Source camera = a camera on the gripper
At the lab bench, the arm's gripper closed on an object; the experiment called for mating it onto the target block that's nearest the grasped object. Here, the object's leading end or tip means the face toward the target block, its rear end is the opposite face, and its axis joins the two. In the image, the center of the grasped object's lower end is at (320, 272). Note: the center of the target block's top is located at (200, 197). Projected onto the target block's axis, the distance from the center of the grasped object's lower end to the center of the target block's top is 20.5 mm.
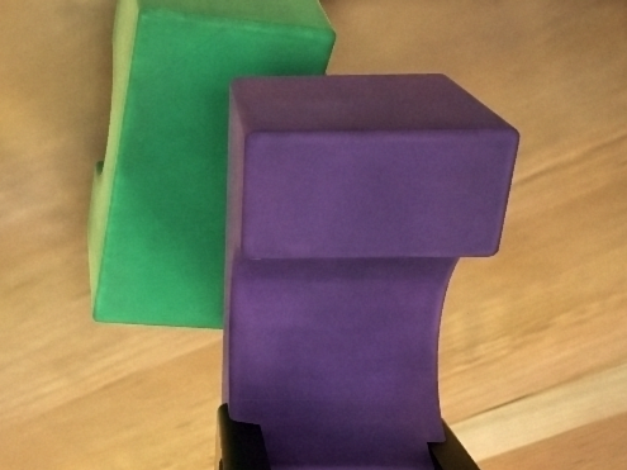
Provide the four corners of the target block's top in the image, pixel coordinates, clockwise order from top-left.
(138, 9), (341, 33), (244, 333), (91, 324)

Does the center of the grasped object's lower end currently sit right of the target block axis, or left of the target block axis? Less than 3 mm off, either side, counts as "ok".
Right

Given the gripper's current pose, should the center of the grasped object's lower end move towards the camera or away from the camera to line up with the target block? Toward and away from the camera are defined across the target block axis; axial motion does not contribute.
Towards

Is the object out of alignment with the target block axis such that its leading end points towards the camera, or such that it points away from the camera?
Away

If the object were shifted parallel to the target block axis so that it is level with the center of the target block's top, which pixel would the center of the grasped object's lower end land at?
(299, 210)

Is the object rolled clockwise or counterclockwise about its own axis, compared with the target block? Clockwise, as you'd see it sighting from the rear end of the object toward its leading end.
Counterclockwise

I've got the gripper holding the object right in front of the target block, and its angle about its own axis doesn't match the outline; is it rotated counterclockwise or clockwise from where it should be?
It's rotated 10° counterclockwise from where it should be.

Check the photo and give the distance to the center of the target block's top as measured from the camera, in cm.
18.5 cm

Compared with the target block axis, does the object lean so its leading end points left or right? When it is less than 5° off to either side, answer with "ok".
ok

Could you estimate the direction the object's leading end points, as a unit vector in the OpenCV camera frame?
[0.03, -0.49, 0.87]

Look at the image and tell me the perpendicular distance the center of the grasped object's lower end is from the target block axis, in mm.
22
